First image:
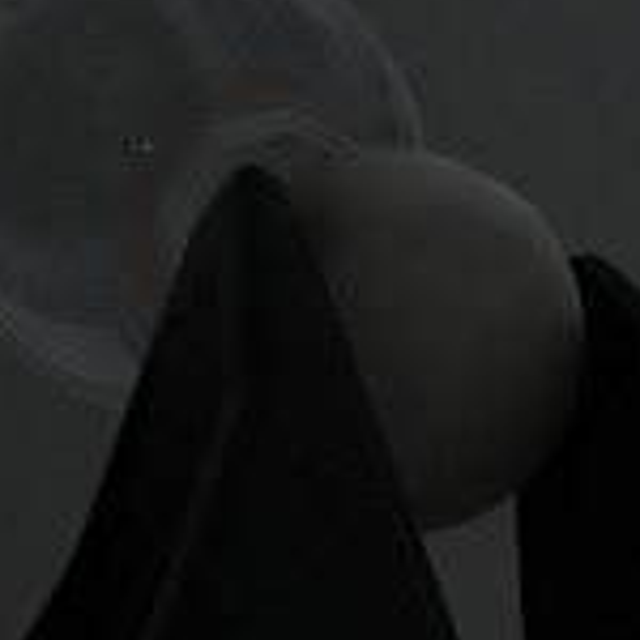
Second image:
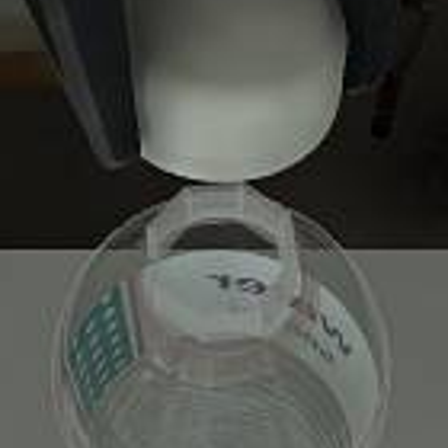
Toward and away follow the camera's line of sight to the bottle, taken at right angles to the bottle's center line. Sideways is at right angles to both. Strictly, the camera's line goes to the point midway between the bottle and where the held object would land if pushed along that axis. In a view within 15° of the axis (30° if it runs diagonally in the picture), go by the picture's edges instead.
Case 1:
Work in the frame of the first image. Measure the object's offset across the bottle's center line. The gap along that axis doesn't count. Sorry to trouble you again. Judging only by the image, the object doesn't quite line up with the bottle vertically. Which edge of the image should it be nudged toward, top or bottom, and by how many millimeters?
Top, 3.4 mm

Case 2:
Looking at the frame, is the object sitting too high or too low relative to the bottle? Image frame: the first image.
Too low
